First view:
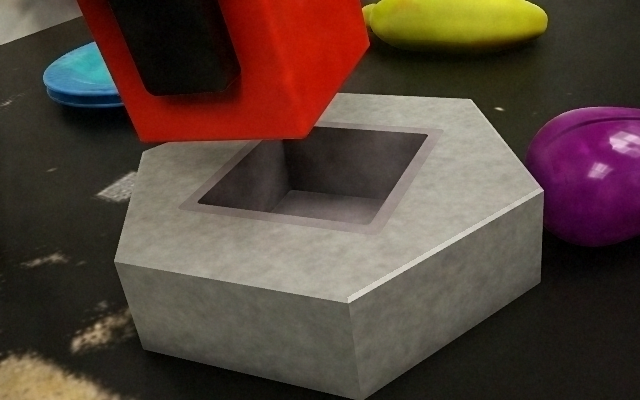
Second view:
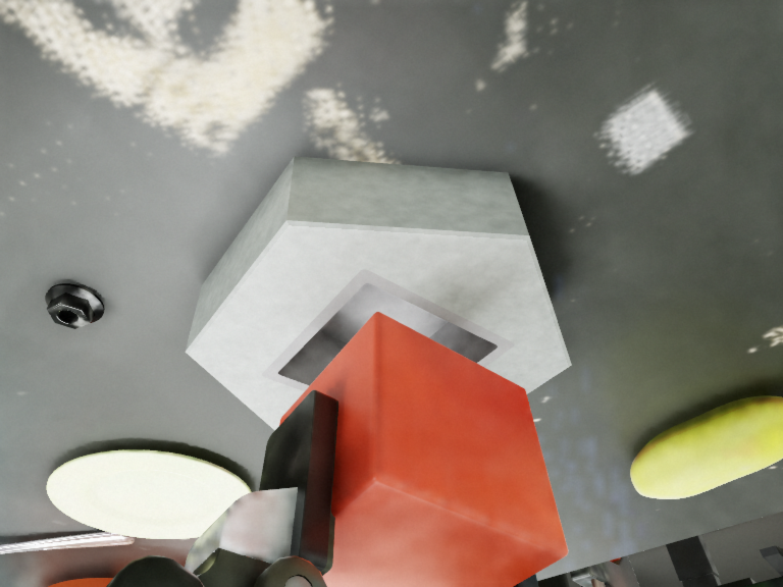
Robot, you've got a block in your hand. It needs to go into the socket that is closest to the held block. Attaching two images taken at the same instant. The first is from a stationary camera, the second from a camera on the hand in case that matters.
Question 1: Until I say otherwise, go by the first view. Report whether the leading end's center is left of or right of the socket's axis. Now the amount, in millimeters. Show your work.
Leading end at (260, 93), socket at (317, 167)
Gap along the axis ≈ 22.9 mm
Pushed straight in, it lands at (274, 171)
Its miss has a component of 43.5 px left
Scale that way ≈ 3.67 px/mm
Offset = 43.5 / 3.67 = 11.9 mm
Final answer: Left, 11.9 mm

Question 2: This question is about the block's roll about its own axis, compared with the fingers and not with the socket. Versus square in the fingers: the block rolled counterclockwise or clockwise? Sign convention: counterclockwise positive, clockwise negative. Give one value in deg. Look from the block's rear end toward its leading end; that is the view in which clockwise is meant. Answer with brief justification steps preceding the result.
Across its leading end, its midline runs from (186, 97) to (342, 88)
Square in the fingers, that would run from (187, 96) to (341, 89)
So it's rolled about 1° counterclockwise
Final answer: +1

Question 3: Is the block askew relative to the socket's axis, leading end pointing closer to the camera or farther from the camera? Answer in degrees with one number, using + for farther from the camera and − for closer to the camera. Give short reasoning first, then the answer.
If it were straight, the block would be seen about 69° from end-on
It's seen about 67° from end-on
Its rear end leans 69 - 67 = 2° closer to the camera, so its leading end points farther from the camera
Final answer: +2

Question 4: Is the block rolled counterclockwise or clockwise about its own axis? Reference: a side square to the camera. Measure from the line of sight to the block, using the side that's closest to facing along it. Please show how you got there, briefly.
Across its leading end, its midline runs from (186, 97) to (342, 88)
Square to the camera, that would run from (174, 121) to (345, 65)
So it's rolled about 34° clockwise
Final answer: Clockwise

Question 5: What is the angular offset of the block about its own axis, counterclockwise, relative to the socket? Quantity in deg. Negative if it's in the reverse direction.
+1

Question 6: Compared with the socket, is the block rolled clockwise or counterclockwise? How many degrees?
Counterclockwise, 1°

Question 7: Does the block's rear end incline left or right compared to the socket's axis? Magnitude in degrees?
Left, 8°

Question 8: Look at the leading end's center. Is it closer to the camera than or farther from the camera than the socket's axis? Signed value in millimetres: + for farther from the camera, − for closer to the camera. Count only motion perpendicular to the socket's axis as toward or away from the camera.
+1.3

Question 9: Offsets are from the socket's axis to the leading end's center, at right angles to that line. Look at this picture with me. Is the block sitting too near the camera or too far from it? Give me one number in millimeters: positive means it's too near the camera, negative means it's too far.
-1.3 mm

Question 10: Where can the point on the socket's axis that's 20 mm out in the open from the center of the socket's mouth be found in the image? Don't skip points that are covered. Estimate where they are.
(307, 98)

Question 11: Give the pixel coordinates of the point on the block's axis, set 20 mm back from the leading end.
(235, 20)

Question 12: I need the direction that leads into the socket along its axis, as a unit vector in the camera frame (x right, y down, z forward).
[0.13, 0.86, 0.50]

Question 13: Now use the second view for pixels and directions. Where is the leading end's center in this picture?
(400, 402)

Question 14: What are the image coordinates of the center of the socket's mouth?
(386, 360)

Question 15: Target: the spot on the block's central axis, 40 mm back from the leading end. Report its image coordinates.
(406, 550)

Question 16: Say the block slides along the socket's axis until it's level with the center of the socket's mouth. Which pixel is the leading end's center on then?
(395, 335)

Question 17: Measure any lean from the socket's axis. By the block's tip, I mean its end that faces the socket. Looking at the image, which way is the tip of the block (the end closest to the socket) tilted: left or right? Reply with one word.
right

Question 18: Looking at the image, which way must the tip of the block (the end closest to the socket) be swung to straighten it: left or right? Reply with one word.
left

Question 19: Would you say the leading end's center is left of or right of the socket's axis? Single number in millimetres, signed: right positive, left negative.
+3.2

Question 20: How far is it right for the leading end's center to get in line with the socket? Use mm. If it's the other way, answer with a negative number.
-3.2
